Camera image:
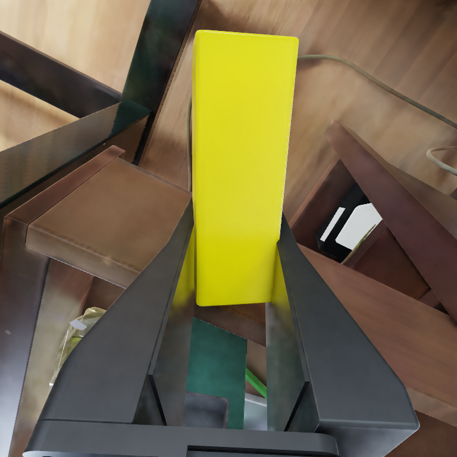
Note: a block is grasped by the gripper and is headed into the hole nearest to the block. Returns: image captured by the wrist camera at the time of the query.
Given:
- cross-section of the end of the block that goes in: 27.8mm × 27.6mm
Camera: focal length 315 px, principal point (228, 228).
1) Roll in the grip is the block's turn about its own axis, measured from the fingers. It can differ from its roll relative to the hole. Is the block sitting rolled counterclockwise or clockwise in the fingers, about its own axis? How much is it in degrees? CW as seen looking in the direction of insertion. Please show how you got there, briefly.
Across its leading end, its midline runs from (194, 286) to (264, 283)
Square in the fingers, that would run from (194, 282) to (265, 286)
So it's rolled about 10° counterclockwise
=> 10° counterclockwise
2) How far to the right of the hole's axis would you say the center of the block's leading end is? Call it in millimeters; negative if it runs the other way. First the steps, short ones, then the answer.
Leading end at (230, 284), hole at (198, 422)
Gap along the axis ≈ 93.8 mm
Pushed straight in, it lands at (204, 416)
Its miss has a component of 5.7 px right
Scale that way ≈ 1.88 px/mm
Offset = 5.7 / 1.88 = 3.0 mm
=> 3.0
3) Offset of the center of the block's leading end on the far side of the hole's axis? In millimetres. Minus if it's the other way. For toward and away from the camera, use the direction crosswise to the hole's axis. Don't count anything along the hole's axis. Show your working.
Leading end at (230, 284), hole at (198, 422)
Gap along the axis ≈ 93.8 mm
Pushed straight in, it lands at (204, 416)
Its miss has a component of 6.8 px to the far side
Scale that way ≈ 1.95 px/mm
Offset = 6.8 / 1.95 = 3.5 mm
=> 3.5
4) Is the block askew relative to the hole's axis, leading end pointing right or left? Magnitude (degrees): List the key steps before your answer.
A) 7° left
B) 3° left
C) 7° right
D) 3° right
Leading end at (230, 284)
50 mm back along its center line: (236, 152)
If it were straight, that would be at (253, 159)
The difference has a component of 18.5 px left
At about 3.17 px/mm, that's 18.5 / 3.17 = 5.8 mm
Its tail end leans asin(5.8 / 50) = 7° that way, so its leading end points right
=> C
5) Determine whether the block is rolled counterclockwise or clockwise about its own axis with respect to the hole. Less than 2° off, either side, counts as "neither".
Counterclockwise
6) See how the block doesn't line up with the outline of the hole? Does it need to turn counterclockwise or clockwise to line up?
clockwise
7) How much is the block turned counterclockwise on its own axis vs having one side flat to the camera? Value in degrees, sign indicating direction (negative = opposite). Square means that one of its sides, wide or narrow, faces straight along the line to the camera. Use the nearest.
10
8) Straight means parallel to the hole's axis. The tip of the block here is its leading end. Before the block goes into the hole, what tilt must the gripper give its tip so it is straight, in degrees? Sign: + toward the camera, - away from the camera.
-9°
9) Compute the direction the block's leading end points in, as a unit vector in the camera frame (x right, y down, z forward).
[-0.04, 0.93, 0.37]
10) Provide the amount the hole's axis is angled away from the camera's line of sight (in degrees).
27
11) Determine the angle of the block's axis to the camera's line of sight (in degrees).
58
